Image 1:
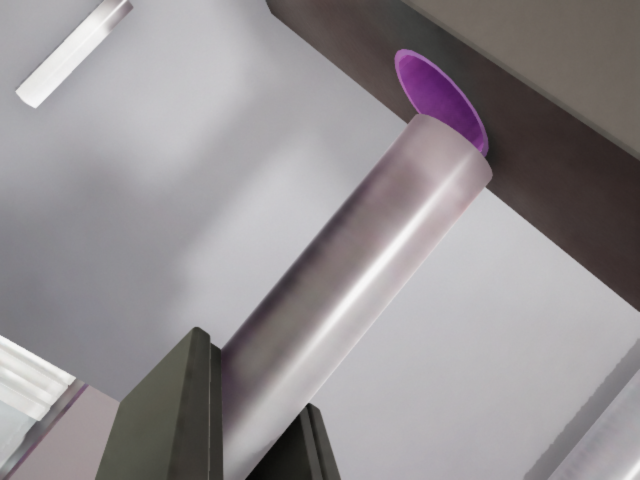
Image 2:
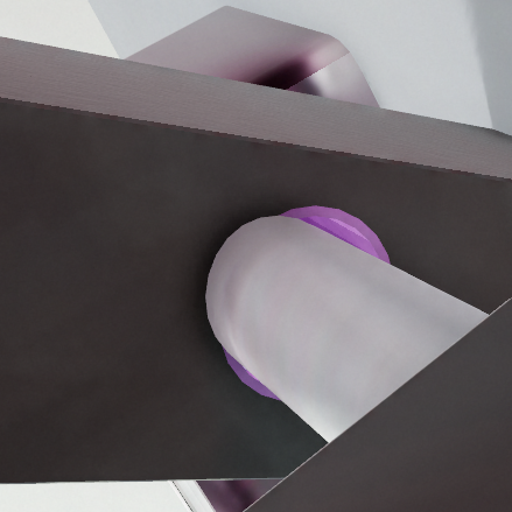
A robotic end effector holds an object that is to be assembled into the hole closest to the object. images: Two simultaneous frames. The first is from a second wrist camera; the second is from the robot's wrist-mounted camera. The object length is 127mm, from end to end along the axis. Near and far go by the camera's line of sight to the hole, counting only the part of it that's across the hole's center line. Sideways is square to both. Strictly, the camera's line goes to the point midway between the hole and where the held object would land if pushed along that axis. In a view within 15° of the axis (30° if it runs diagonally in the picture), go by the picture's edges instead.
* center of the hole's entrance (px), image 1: (439, 106)
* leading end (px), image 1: (456, 142)
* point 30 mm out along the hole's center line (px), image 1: (333, 201)
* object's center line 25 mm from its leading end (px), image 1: (379, 236)
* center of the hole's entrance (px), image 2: (310, 307)
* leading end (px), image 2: (275, 292)
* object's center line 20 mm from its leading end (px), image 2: (342, 337)
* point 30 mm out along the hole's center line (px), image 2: (441, 401)
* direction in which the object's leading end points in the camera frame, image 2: [-0.37, -0.30, 0.88]
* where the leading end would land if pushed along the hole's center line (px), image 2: (265, 284)
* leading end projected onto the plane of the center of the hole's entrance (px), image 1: (467, 133)

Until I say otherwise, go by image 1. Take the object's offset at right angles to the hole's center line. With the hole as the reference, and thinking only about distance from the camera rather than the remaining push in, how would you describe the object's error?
Closer to the camera than the target

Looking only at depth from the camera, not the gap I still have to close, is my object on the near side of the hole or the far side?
It's on the near side.

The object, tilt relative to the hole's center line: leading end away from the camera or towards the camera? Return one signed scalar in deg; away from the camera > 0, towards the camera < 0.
-1

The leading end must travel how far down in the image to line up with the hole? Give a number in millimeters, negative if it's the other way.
-8

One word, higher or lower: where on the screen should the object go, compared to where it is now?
higher

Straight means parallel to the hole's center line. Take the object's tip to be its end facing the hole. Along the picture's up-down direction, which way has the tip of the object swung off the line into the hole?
Upward

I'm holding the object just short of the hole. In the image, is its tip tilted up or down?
Up

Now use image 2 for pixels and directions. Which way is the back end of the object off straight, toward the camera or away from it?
Toward the camera, by 9°.

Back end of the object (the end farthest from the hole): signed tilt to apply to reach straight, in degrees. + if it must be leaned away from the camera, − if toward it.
9°
